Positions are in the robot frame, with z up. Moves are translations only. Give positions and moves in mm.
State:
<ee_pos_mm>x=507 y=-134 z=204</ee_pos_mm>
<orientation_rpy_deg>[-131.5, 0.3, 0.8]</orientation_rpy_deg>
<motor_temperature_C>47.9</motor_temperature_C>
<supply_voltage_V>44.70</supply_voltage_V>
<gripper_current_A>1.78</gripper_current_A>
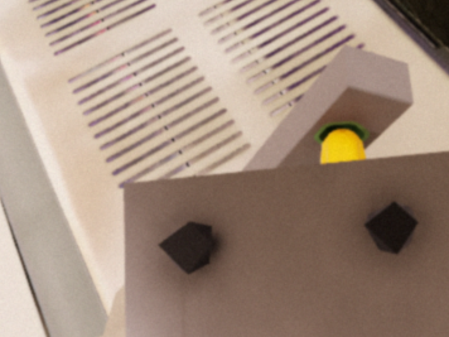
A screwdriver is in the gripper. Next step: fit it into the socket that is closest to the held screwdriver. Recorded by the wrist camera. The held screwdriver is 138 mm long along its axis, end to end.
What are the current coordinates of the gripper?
x=507 y=-134 z=204

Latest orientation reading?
[-131.5, 0.3, 0.8]

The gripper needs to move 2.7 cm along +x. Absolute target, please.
x=534 y=-134 z=204
